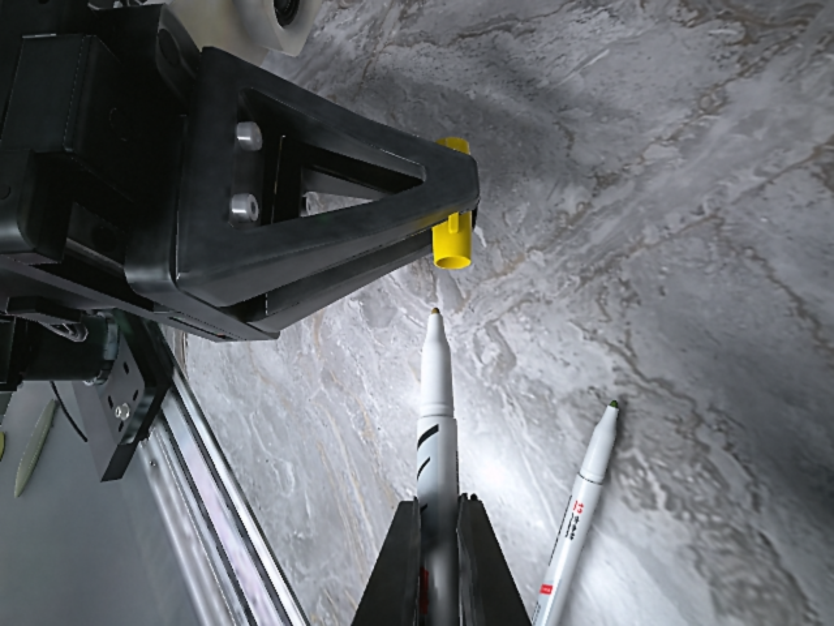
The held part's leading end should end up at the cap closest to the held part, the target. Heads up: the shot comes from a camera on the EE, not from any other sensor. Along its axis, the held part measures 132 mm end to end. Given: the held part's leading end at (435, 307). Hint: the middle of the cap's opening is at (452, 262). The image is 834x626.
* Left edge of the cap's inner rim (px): (436, 263)
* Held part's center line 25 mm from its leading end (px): (436, 391)
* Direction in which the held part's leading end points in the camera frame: [0.01, -0.89, 0.46]
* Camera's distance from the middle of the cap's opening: 12.6 cm
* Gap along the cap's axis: 13.7 mm
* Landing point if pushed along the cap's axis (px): (435, 263)
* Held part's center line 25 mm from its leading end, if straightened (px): (436, 395)
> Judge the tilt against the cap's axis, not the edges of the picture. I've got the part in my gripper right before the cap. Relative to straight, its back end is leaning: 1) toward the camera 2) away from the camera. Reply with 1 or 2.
1
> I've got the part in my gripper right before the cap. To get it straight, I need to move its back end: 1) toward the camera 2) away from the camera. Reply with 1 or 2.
2
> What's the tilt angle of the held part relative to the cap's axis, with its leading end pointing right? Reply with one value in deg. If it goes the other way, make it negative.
0
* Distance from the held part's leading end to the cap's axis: 5.2 mm
